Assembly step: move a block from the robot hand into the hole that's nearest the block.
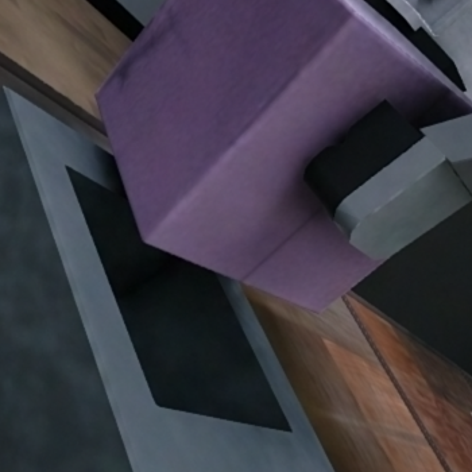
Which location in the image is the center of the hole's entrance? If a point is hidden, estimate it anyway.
(183, 304)
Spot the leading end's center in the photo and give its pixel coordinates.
(202, 202)
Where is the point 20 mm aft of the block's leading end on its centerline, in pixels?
(265, 135)
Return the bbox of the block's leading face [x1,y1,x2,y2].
[92, 94, 318, 316]
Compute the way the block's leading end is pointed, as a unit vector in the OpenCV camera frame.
[-0.57, 0.64, 0.51]
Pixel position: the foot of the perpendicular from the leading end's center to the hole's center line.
(223, 277)
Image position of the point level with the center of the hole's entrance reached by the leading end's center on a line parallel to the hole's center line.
(168, 227)
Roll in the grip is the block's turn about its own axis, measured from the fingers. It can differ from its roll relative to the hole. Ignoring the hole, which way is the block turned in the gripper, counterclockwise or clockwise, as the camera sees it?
It's turned clockwise in the gripper.
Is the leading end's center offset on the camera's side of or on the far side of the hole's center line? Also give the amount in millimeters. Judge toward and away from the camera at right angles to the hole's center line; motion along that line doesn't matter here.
20.9 mm to the far side
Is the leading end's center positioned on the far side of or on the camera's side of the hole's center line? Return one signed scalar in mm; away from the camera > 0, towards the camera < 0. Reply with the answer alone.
20.9
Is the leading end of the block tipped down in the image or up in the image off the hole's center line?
Down
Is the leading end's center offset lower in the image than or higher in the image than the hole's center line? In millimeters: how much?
14.9 mm higher
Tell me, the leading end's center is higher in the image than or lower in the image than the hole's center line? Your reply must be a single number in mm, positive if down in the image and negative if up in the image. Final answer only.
-14.9
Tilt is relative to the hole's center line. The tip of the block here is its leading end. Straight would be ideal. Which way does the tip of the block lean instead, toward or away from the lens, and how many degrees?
Away from the lens, 7.8°
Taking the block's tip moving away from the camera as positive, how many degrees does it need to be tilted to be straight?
-7.8°
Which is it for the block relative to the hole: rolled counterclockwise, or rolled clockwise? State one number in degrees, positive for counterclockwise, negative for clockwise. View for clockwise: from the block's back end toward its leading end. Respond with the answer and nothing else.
-11.9
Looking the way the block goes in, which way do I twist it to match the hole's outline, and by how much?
Counterclockwise, 11.9°
